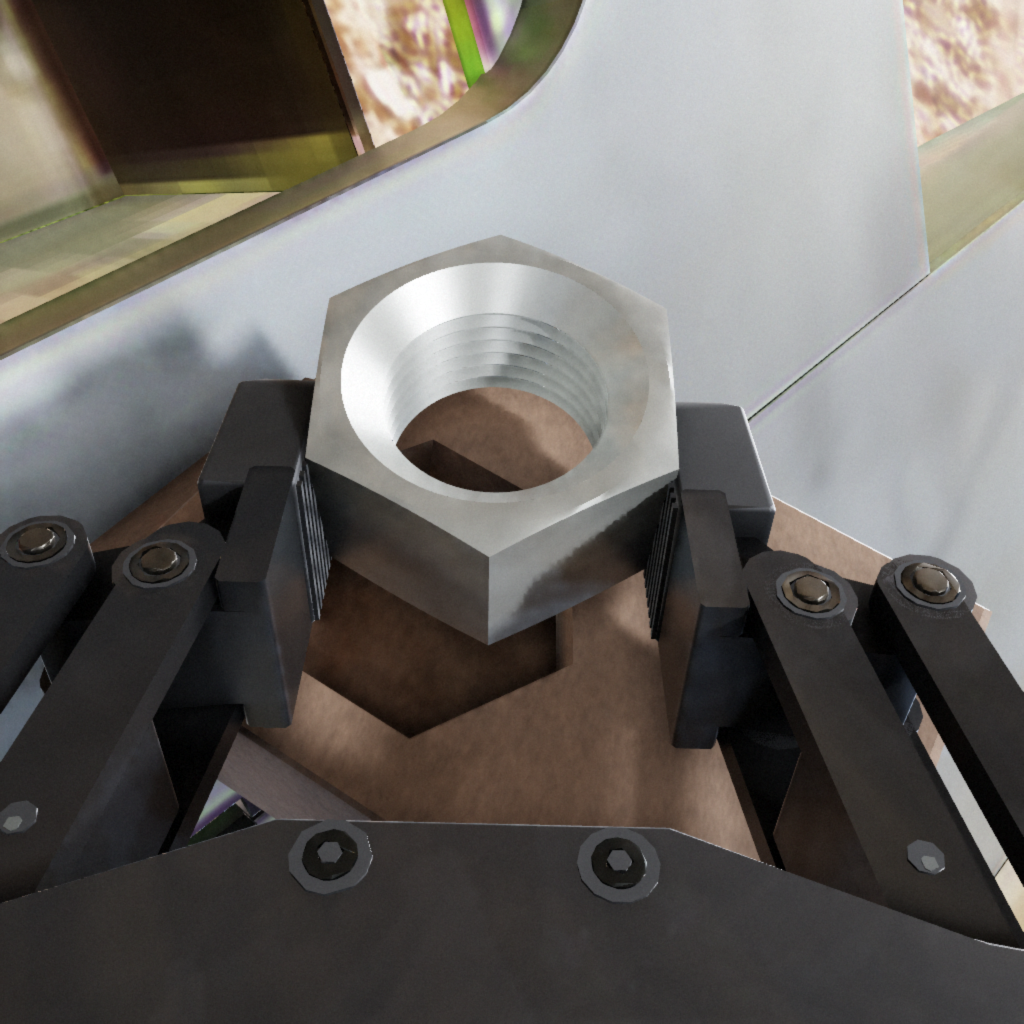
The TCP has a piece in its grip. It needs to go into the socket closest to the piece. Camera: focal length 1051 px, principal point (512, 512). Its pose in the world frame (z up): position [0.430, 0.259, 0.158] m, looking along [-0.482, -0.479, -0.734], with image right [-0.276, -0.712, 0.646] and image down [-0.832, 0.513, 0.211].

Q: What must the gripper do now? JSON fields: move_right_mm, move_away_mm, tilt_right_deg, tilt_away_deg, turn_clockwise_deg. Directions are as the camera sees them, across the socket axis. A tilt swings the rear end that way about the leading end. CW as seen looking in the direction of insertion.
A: {"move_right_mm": -6.3, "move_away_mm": -6.5, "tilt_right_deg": 5, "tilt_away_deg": 4, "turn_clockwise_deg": 0}
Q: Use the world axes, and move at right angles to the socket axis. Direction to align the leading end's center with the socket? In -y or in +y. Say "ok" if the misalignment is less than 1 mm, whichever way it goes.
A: +y
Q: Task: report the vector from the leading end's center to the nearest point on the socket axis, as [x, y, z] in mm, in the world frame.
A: [0.3, 9.0, -0.5]
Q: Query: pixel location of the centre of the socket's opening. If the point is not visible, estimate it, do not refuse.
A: (422, 574)
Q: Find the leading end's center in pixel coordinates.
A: (493, 486)
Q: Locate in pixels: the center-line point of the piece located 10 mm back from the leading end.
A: (494, 431)
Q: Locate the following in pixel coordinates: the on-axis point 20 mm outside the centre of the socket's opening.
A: (433, 463)
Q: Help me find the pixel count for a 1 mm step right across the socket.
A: 9.0
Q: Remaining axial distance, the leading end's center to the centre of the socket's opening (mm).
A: 9.2 mm
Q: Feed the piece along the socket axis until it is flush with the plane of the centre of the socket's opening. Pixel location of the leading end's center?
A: (484, 535)
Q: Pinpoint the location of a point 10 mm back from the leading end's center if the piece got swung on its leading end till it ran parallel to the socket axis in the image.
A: (504, 427)
